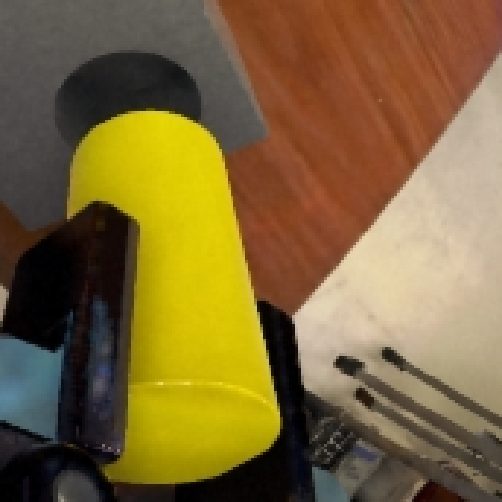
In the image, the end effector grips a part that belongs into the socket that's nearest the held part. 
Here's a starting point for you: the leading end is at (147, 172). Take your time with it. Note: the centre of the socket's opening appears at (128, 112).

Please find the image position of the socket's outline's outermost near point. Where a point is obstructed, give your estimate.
(121, 51)
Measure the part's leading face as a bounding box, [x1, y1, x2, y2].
[71, 109, 223, 226]
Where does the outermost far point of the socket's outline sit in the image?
(134, 165)
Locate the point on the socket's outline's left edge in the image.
(54, 119)
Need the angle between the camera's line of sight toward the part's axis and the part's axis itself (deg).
38.7 degrees
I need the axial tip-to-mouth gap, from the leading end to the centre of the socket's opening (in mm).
18 mm
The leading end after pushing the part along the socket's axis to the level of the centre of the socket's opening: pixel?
(140, 114)
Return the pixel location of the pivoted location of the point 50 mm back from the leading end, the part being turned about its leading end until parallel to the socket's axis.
(180, 406)
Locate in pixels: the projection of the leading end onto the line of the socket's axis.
(134, 170)
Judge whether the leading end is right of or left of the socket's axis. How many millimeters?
Right, 3 mm
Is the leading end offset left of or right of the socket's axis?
Right
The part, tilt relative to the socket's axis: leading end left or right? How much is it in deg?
Right, 2.3 degrees
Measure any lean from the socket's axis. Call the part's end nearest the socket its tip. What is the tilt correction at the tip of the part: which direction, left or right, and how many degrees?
Left, 2.3°
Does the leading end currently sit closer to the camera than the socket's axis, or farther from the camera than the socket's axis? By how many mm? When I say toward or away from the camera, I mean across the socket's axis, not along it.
Farther, 1 mm
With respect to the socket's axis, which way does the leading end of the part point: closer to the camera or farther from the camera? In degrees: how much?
Farther, 5.6 degrees
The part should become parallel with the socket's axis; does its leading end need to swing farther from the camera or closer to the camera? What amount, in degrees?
Closer, 5.6 degrees
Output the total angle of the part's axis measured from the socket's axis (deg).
6.0 degrees
